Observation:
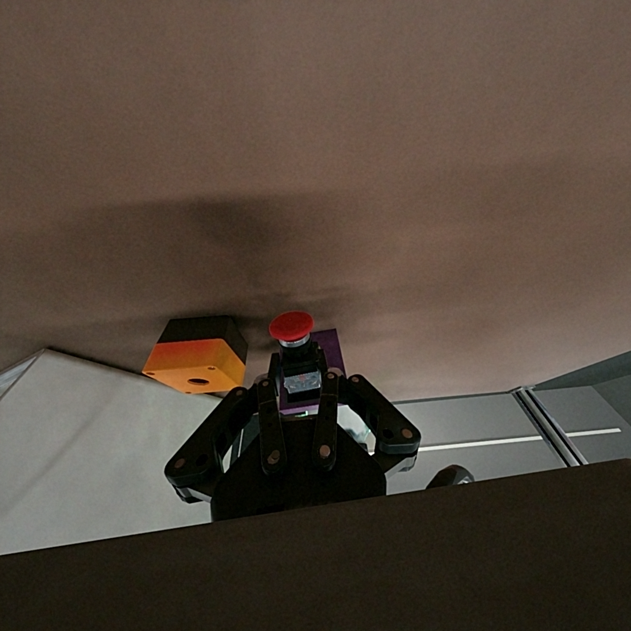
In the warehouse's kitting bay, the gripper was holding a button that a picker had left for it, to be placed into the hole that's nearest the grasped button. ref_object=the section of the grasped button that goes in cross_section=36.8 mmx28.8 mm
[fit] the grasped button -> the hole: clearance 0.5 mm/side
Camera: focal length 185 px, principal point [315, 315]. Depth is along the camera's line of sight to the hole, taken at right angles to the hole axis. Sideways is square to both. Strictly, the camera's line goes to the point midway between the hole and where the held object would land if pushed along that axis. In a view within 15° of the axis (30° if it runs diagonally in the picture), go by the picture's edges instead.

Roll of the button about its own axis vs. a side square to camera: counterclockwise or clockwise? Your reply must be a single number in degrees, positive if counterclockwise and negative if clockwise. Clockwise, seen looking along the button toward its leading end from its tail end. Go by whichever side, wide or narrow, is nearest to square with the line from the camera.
-4

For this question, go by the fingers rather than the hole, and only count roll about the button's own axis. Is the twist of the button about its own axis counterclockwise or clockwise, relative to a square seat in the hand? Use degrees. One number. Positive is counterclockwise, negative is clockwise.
3

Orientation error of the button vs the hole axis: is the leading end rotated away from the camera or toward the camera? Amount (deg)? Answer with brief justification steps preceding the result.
Leading end at [303, 380]
50 mm back along its center line: [296, 345]
If it were straight, that would be at [293, 361]
The difference has a component of 13.5 px away from the camera
At about 0.96 px/mm, that's 13.5 / 0.96 = 14.1 mm
Its tail end leans asin(14.1 / 50) = 16° that way, so its leading end points toward the camera
Final answer: Toward, 16°

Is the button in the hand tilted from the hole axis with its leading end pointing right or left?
Left

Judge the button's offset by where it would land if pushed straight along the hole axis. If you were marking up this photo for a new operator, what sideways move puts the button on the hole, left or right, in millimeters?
Left, 4.4 mm

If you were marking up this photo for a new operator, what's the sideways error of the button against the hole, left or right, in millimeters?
Right, 4.4 mm
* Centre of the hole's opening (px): [302, 387]
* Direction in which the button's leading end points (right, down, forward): [0.11, 0.84, 0.52]
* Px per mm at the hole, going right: 0.9

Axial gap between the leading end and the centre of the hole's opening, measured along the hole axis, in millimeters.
Hard to tell from this far: about 1 to 25 mm. A closer look would help.
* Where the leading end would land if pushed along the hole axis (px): [306, 385]
